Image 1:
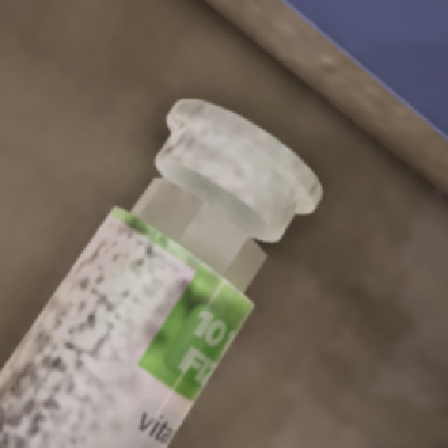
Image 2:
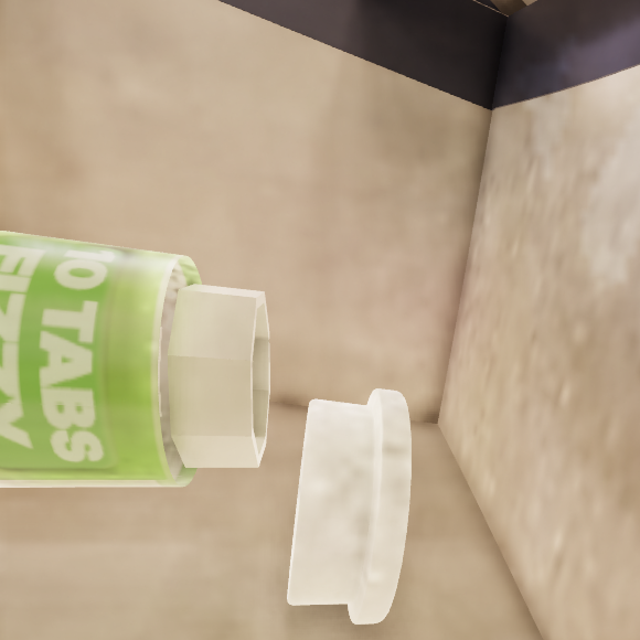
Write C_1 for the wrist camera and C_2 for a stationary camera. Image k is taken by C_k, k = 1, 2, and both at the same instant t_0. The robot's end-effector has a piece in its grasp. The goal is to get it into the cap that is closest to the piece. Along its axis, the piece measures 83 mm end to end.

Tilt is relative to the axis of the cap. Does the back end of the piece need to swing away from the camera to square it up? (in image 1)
No
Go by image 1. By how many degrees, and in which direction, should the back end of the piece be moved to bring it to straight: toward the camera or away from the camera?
4°, toward the camera
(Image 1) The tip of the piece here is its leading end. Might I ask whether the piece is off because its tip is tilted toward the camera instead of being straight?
Yes
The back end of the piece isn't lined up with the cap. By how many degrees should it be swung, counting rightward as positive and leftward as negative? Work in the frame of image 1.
+2°
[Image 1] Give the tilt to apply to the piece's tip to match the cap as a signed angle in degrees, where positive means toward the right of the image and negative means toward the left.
-2°
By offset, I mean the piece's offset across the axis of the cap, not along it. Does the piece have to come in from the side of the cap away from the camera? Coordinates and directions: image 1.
No
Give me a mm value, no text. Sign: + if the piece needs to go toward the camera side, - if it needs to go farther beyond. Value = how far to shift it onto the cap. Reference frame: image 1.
-16
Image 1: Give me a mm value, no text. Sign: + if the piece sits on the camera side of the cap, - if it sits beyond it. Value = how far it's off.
16
